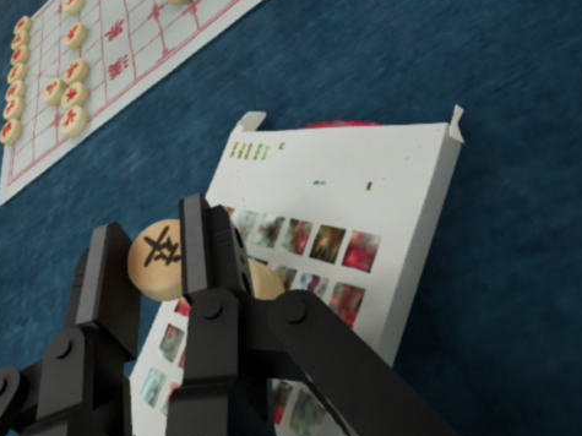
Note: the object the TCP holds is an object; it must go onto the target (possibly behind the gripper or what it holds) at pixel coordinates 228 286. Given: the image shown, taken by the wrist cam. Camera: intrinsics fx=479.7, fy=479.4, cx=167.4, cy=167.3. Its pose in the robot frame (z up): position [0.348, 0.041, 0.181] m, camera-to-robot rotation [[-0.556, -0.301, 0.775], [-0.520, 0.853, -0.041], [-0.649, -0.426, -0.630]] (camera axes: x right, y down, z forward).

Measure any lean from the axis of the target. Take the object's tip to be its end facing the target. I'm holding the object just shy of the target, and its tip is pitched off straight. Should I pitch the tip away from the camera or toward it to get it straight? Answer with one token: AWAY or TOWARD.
TOWARD
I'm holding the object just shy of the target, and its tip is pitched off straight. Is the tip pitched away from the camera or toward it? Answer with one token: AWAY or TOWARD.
AWAY
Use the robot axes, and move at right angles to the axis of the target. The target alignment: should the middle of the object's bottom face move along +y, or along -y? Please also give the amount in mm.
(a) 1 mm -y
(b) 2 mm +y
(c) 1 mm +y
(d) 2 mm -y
d
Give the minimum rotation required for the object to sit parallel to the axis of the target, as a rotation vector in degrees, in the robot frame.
[-16, 5, 0]
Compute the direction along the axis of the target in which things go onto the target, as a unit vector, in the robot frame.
[0.00, 0.00, -1.00]
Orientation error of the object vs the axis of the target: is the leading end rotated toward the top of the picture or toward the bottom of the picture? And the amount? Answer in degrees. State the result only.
15° down
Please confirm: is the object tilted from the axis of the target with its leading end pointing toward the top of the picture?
No
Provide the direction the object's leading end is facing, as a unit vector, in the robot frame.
[0.08, 0.28, -0.96]
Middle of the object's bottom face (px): (173, 266)
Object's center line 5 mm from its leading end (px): (167, 258)
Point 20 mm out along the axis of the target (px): (194, 270)
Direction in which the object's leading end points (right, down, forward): [0.43, 0.62, 0.66]
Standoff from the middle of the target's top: 29 mm
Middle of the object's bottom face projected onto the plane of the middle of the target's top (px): (226, 290)
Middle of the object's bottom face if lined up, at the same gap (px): (176, 261)
